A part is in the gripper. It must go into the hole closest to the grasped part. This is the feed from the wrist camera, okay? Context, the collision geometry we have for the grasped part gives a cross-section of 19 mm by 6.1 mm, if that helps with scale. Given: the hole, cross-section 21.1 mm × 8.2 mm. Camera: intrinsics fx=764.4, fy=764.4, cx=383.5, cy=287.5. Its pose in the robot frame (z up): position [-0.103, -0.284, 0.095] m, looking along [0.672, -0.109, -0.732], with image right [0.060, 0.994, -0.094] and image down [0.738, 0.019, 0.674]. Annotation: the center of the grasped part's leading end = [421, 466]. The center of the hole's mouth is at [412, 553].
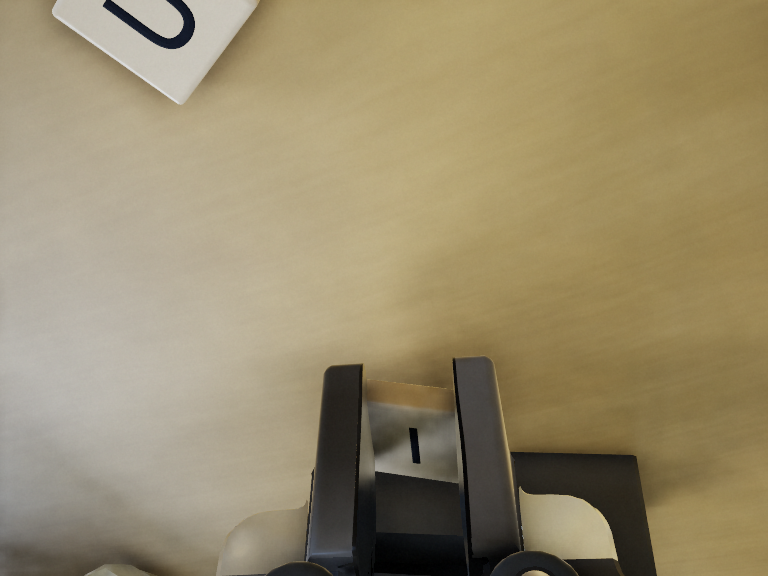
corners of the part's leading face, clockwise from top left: [376, 446], [475, 460], [470, 487], [368, 471]

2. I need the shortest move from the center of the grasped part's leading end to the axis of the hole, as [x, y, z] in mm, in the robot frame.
[0.1, -1.9, 10.7]

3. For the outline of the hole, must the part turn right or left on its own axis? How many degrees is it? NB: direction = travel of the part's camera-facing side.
right, 8°

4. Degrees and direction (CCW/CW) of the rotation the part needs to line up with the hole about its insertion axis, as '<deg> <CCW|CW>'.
8 CCW
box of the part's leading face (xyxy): [368, 446, 475, 487]

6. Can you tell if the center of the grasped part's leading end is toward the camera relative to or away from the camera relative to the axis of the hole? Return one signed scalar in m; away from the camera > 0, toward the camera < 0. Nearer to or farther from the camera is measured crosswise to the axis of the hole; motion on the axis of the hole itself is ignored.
+0.0102

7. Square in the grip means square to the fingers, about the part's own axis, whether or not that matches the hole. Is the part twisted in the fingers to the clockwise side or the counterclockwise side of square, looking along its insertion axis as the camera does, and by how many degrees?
the clockwise side, 14 degrees

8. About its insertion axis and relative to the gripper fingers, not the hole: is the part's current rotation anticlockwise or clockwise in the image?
clockwise
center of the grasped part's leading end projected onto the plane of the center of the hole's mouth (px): [425, 503]

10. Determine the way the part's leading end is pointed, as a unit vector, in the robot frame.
[1.00, 0.04, 0.05]
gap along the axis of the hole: 0.0125 m
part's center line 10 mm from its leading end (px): [418, 430]

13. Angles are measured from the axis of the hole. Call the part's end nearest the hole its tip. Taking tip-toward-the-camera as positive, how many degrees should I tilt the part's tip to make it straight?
-3 degrees
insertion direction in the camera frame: [0.09, 0.74, 0.67]

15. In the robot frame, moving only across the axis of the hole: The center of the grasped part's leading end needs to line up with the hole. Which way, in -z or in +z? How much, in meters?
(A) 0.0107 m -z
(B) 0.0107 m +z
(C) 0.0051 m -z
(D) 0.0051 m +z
B
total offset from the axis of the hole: 0.0109 m
